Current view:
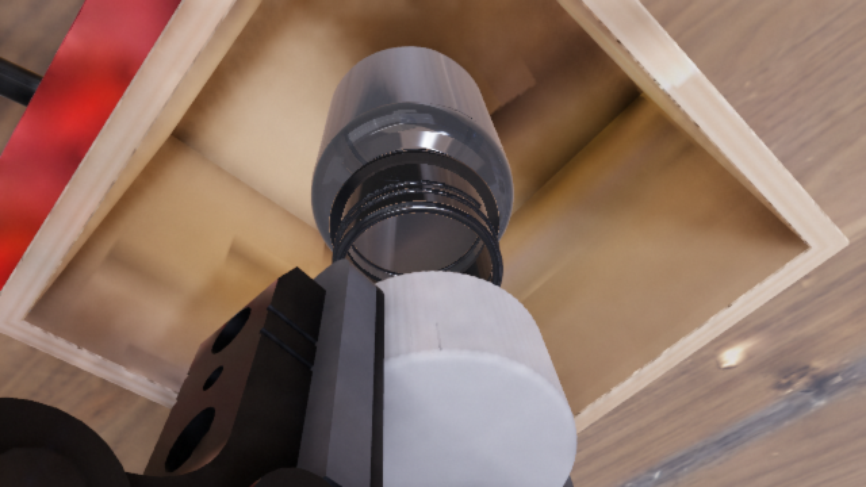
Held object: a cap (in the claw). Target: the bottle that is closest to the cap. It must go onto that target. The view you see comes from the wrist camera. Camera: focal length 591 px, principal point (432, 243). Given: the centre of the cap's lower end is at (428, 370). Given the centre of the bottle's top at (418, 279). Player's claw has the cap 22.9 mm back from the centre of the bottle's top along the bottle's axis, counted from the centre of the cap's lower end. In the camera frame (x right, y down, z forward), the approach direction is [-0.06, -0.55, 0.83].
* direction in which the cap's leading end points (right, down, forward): [-0.09, -0.47, 0.88]
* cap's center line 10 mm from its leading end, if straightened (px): (432, 421)
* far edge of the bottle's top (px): (422, 344)
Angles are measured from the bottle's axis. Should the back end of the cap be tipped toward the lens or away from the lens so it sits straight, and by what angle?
Away from the lens, 5°
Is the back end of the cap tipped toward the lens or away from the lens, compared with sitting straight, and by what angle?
Toward the lens, 5°
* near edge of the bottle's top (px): (412, 203)
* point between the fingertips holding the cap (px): (412, 417)
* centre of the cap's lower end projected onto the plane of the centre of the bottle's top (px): (422, 282)
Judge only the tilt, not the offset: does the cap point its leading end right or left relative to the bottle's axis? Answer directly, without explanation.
left
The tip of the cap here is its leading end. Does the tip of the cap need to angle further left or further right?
Further right
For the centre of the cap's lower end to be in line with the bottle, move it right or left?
left
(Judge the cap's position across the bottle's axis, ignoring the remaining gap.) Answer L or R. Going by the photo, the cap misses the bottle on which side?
R
